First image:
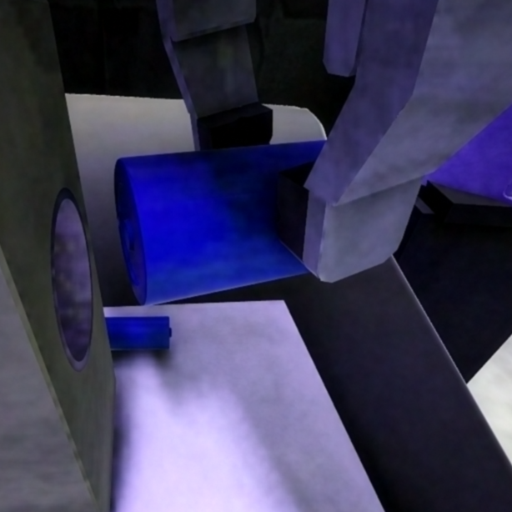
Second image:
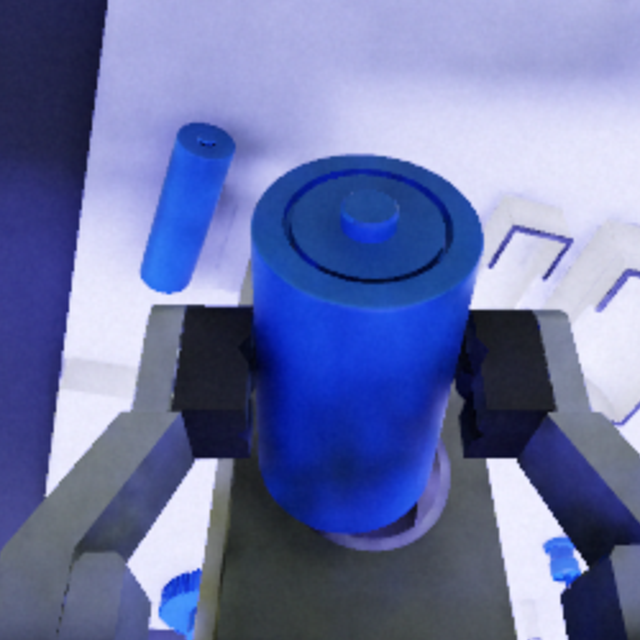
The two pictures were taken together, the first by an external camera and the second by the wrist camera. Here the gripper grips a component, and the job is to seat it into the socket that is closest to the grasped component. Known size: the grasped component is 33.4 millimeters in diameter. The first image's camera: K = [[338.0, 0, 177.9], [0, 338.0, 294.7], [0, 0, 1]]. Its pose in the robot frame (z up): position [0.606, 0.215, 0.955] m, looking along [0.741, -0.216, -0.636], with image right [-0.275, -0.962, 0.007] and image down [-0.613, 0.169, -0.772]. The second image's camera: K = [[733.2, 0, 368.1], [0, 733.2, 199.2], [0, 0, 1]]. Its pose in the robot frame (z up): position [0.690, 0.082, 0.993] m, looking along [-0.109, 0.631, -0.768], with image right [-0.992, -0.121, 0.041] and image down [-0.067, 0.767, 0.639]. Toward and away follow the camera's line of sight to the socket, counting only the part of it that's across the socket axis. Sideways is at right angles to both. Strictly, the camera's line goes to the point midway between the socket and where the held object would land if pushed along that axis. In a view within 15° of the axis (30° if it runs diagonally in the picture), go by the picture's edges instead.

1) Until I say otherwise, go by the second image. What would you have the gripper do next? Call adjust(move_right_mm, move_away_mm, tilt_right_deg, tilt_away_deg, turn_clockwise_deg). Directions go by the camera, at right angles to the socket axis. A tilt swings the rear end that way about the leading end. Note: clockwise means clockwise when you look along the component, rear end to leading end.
adjust(3.0, 9.3, 12, 5, 0)
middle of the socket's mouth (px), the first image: [77, 281]
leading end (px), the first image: [126, 236]
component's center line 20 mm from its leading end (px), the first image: [206, 224]
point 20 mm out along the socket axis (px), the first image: [165, 276]
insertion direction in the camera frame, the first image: [-0.99, 0.06, -0.08]
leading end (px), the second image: [346, 450]
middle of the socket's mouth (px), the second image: [361, 453]
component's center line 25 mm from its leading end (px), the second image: [354, 367]
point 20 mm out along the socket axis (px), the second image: [391, 398]
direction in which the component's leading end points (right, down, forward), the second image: [-0.08, 0.77, 0.63]
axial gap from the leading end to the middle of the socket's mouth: 11.6 mm
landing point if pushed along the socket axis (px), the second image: [330, 481]
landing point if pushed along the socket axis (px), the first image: [75, 238]
